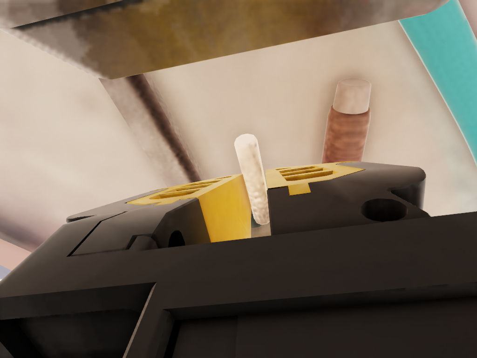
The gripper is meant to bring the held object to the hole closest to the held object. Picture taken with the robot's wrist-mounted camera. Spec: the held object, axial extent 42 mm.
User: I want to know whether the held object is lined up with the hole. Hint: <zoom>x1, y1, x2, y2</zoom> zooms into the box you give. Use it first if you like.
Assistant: <zoom>210, 140, 310, 240</zoom>
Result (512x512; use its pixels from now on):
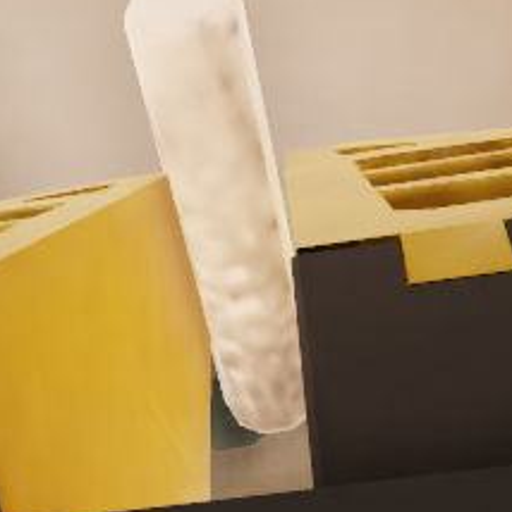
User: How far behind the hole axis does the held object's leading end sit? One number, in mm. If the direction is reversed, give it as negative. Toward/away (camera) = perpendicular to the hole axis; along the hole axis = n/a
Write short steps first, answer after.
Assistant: Leading end at (274,404), hole at (231,410)
Gap along the axis ≈ 2.5 mm
Pushed straight in, it lands at (279,425)
Its miss has a component of 25.9 px toward the viewer
Scale that way ≈ 8.0 px/mm
Offset = 25.9 / 8.0 = 3.2 mm
So: -3.2
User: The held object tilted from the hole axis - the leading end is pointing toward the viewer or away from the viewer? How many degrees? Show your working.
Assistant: If it were straight, the held object would be seen about 47° from end-on
It's seen about 40° from end-on
Its back end leans 47 - 40 = 7° toward the viewer, so its leading end points away from the viewer
So: away, 7°
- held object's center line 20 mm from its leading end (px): (235,235)
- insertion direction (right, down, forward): [0.21, 0.80, 0.56]
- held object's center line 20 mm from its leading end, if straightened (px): (231,215)
